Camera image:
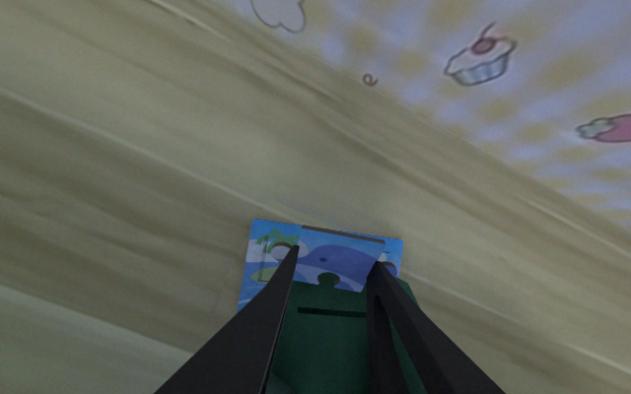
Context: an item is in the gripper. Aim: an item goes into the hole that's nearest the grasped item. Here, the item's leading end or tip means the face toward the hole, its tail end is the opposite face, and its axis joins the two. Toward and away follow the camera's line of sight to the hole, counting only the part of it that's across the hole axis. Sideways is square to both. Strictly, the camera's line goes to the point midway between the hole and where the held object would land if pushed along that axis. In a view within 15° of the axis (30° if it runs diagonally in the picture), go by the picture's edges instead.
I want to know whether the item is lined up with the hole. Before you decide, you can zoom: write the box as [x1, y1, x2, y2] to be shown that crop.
[220, 104, 510, 394]
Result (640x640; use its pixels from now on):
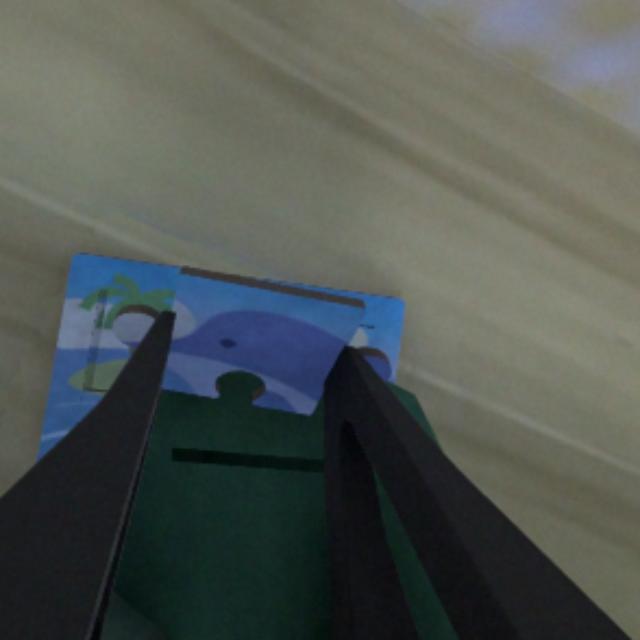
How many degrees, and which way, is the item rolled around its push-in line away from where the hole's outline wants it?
6° clockwise.
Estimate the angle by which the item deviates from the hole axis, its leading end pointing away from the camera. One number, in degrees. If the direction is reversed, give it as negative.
4
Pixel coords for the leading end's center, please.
(234,396)
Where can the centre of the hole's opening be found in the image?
(299,464)
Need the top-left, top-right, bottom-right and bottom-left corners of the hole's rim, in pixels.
(171,447), (414,467), (419,480), (171,461)
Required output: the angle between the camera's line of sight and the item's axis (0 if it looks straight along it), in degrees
35
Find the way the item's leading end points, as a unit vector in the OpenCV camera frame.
[-0.18, 0.81, 0.55]
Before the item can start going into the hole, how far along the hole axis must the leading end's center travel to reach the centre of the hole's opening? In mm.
11.0 mm
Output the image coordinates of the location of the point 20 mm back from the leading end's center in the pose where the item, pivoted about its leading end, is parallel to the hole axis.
(254,342)
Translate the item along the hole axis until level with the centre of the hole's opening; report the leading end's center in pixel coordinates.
(225,423)
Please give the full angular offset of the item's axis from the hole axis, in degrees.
4
